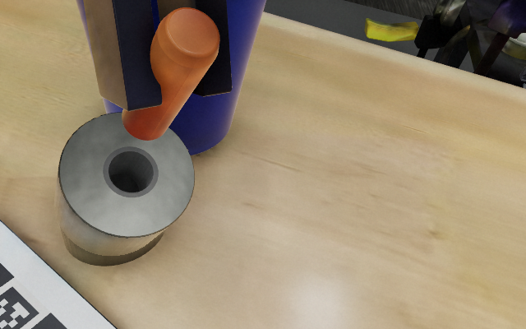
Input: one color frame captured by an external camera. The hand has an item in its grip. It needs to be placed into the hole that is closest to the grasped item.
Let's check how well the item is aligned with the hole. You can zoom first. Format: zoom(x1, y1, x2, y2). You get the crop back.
zoom(20, 40, 250, 270)
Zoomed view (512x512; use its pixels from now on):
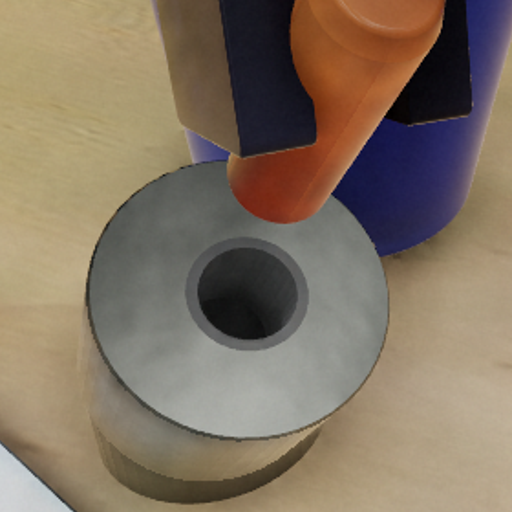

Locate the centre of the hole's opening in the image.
(248, 293)

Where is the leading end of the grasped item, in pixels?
(278, 178)

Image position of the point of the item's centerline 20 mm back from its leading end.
(319, 101)

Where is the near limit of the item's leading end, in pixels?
(255, 219)

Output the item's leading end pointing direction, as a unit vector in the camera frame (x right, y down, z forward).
[-0.44, 0.31, 0.84]

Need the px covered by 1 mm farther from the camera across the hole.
6.5

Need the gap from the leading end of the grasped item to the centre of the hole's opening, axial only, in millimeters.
30.3

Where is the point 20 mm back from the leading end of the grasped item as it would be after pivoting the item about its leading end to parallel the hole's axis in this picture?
(318, 98)

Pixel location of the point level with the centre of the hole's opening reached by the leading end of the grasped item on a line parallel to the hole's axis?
(235, 263)

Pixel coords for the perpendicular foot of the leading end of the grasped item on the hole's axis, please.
(294, 214)

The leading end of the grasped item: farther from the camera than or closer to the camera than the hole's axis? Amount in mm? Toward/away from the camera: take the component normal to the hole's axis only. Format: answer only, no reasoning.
3.3 mm farther

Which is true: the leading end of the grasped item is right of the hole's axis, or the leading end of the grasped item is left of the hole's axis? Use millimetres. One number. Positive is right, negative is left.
-3.6

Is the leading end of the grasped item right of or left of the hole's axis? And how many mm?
3.6 mm left

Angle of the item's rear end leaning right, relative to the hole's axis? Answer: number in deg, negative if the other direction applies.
+1
